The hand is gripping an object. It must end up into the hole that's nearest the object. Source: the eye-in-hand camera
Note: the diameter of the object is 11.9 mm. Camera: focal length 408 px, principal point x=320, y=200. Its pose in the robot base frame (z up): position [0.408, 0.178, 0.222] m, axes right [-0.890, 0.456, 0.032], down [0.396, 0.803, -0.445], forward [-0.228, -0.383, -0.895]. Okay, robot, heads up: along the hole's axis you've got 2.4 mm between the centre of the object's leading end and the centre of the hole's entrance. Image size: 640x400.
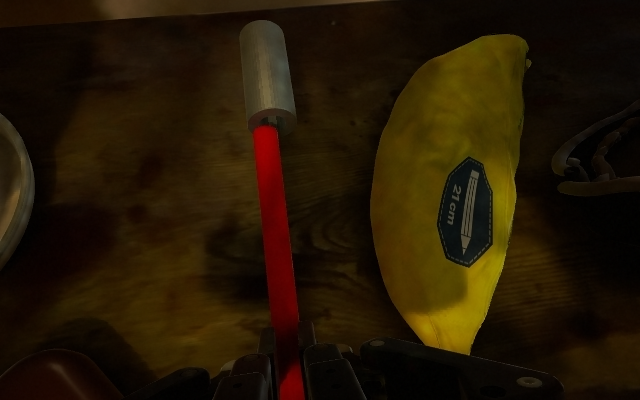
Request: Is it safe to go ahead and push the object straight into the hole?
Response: Not yet. Tilt the object's tail end 10 degrees closer to the camera, pivoting on its leading end. Shift the object 4 mm right. Then guide it straight in.

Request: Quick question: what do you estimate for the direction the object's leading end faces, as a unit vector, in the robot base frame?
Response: [-0.32, -0.93, 0.18]

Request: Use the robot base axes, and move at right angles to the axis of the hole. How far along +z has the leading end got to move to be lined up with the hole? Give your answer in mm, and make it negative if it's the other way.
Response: 0

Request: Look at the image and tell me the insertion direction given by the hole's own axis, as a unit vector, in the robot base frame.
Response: [-0.32, -0.95, 0.00]

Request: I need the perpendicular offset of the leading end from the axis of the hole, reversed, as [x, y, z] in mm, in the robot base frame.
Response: [-3.9, 1.3, -0.4]

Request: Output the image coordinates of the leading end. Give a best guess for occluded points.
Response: x=264, y=128

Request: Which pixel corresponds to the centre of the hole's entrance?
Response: x=272, y=124

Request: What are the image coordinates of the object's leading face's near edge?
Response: x=263, y=123

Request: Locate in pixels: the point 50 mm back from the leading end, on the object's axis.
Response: x=275, y=226

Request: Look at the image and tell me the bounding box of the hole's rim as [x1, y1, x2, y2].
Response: [258, 115, 286, 132]

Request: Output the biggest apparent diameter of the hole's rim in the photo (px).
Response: 28 px

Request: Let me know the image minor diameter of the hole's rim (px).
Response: 17 px

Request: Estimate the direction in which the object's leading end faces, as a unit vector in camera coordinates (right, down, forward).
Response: [-0.13, -0.95, 0.27]

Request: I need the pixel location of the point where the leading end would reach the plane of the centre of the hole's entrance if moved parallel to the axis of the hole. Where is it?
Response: x=264, y=124
